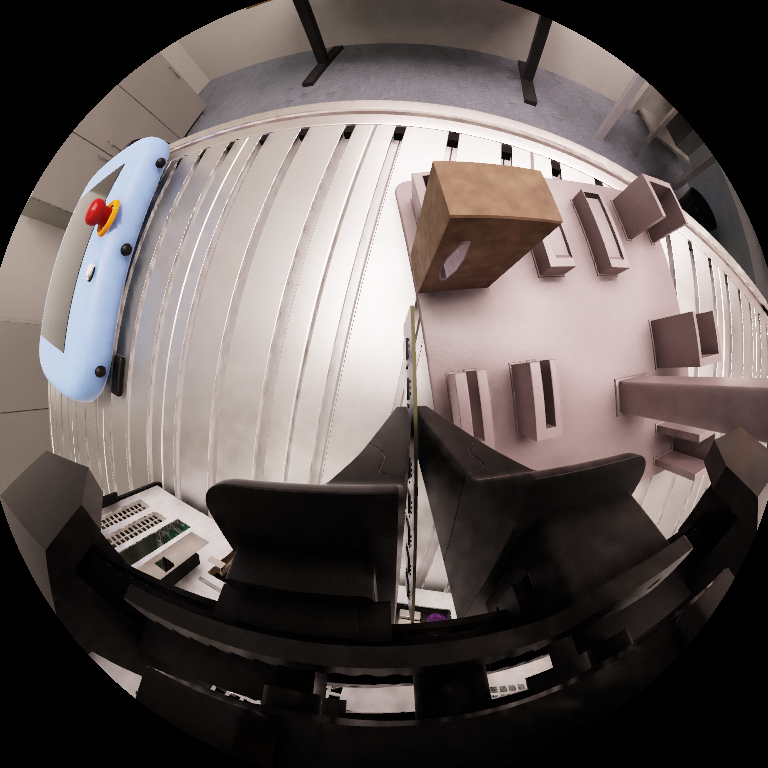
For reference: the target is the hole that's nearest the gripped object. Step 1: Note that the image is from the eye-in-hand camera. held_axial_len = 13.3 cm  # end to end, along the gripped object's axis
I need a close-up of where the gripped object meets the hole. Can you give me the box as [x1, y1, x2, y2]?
[220, 200, 630, 610]
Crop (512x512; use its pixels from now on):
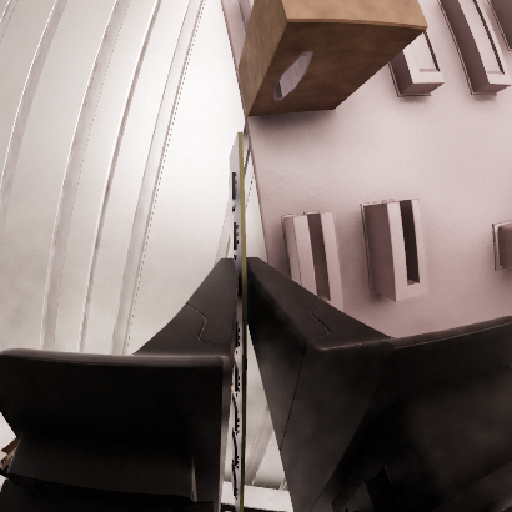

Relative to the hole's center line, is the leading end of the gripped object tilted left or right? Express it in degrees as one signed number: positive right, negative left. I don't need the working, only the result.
6.4

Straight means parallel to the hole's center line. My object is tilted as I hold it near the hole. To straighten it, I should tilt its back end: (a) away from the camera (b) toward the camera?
a

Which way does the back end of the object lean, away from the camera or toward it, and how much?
Toward the camera, 4.2 degrees.

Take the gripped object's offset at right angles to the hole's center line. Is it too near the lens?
No
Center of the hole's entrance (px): (290, 79)
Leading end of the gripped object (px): (234, 145)
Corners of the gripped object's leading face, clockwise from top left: (237, 131), (242, 131), (232, 156), (228, 156)
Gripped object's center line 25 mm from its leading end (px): (237, 223)
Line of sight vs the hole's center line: 68.5°
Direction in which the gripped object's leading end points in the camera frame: [-0.02, -1.00, 0.03]
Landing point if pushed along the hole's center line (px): (225, 94)
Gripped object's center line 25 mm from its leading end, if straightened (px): (246, 223)
